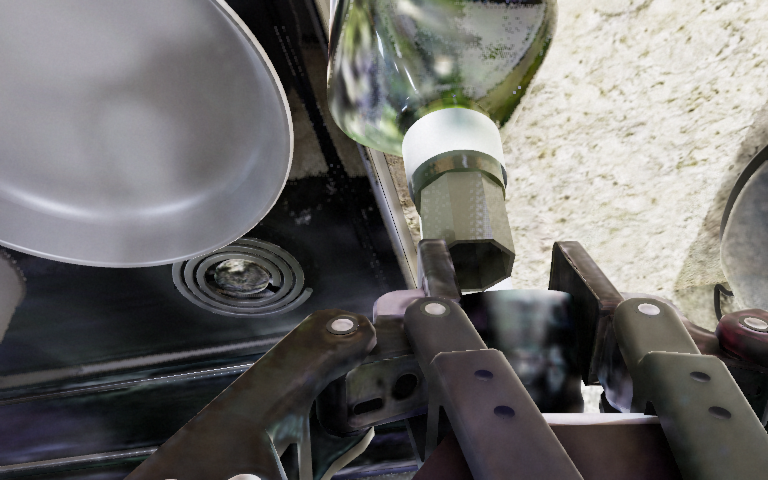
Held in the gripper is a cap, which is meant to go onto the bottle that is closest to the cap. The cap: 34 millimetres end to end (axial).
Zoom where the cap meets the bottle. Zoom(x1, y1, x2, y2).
zoom(330, 110, 630, 410)
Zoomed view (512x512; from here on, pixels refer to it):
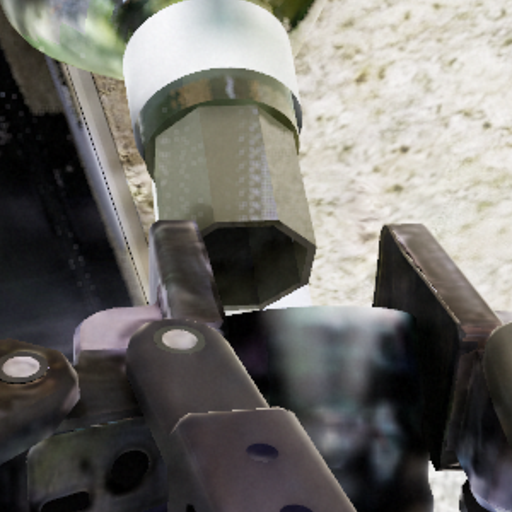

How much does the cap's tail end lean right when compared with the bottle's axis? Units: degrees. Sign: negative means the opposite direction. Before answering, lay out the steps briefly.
Leading end at (306,325)
10 mm back along its center line: (310,395)
If it were straight, that would be at (318,385)
The difference has a component of 8.4 px left
At about 7.23 px/mm, that's 8.4 / 7.23 = 1.2 mm
Its tail end leans asin(1.2 / 10) = 7° that way, so its leading end points right
Answer: -7

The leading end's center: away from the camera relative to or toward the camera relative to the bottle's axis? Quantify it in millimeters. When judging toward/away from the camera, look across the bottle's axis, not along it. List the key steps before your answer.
Leading end at (306,325), bottle at (239,268)
Gap along the axis ≈ 18.5 mm
Pushed straight on, it lands at (287,227)
Its miss has a component of 32.4 px toward the camera
Scale that way ≈ 3.84 px/mm
Offset = 32.4 / 3.84 = 8.4 mm
Answer: 8.4 mm toward

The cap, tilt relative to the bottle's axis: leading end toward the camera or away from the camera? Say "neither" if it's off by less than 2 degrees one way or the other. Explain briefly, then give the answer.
If it were straight, the cap would be seen about 57° from end-on
It's seen about 80° from end-on
Its tail end leans 80 - 57 = 23° away from the camera, so its leading end points toward the camera
Answer: toward
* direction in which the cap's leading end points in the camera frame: [-0.01, -0.96, 0.27]
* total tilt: 24 degrees
